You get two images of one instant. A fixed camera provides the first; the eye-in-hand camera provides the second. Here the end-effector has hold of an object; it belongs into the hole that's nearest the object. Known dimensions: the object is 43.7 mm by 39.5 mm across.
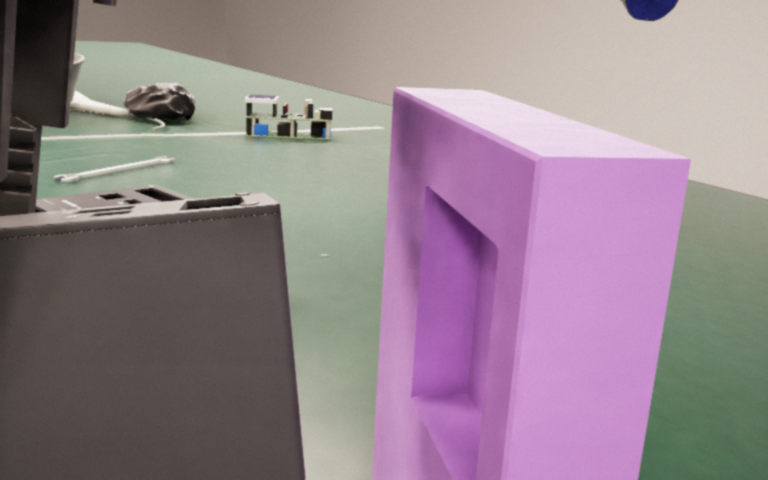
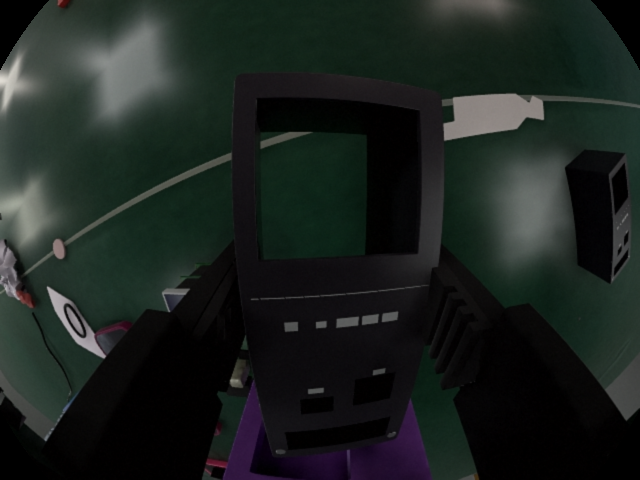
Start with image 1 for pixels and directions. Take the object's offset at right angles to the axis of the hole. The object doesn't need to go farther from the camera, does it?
No, it doesn't.
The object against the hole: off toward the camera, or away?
away
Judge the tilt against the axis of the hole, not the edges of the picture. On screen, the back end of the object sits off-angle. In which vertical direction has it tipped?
Down
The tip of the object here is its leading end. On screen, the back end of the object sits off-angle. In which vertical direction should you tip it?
Up
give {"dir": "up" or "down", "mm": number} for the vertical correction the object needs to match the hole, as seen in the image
{"dir": "down", "mm": 4}
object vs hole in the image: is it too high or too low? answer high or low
high
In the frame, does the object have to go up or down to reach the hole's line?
It has to go down in the frame.
